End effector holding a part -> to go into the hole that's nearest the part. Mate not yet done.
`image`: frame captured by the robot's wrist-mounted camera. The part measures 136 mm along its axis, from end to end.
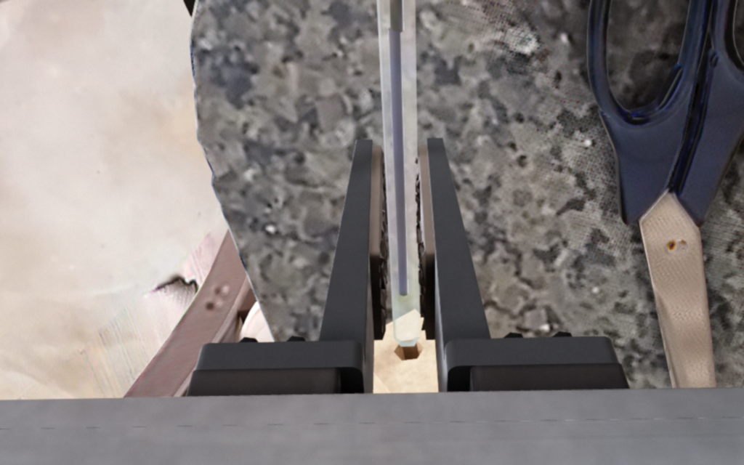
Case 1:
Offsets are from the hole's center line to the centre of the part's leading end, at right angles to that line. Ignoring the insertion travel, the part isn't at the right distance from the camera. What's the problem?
It's too far from the camera.

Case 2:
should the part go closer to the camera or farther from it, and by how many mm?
closer to the camera, 1.5 mm

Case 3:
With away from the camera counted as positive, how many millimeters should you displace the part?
-1.5 mm

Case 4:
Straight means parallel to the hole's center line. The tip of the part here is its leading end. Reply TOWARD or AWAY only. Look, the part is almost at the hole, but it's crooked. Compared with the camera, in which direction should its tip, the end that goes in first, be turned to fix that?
TOWARD

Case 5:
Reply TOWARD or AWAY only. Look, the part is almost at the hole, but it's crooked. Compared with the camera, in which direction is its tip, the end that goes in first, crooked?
AWAY

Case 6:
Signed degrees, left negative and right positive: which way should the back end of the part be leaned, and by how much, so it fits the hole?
-7°

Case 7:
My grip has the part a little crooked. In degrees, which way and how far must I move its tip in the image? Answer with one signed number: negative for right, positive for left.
-7°
